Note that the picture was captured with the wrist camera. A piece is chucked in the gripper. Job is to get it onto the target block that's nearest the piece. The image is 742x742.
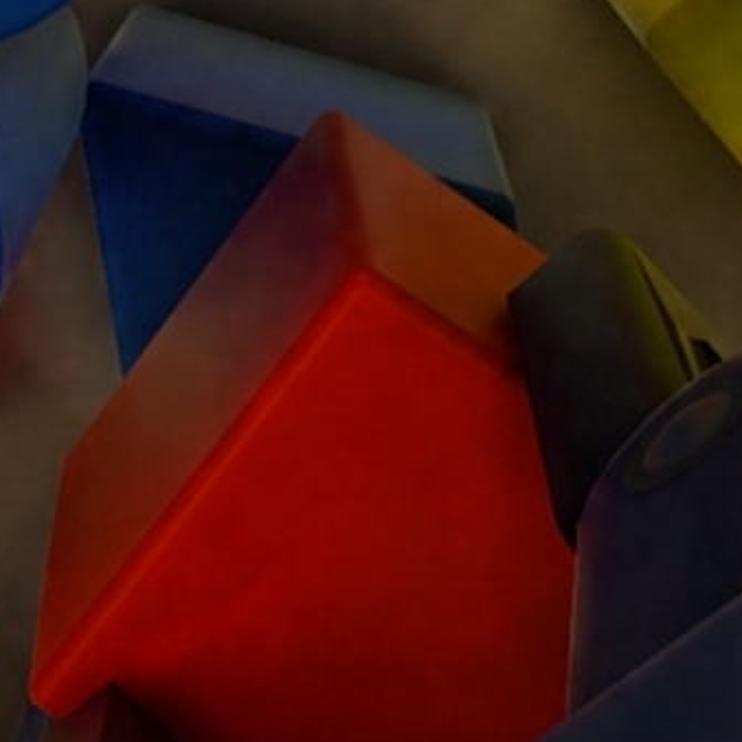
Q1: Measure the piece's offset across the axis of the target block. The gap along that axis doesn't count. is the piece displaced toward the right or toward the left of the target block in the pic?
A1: toward the right
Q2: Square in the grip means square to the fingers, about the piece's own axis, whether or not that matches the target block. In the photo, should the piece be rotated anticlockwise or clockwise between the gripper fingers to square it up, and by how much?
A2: It should be rotated 13.0° clockwise between the fingers.
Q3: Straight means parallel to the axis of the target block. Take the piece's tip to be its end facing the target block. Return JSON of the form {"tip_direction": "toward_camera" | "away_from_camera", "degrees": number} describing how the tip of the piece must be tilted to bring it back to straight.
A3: {"tip_direction": "away_from_camera", "degrees": 1.6}
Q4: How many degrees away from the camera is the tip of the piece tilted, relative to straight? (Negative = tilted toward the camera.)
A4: -1.6°
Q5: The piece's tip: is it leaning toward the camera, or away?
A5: toward
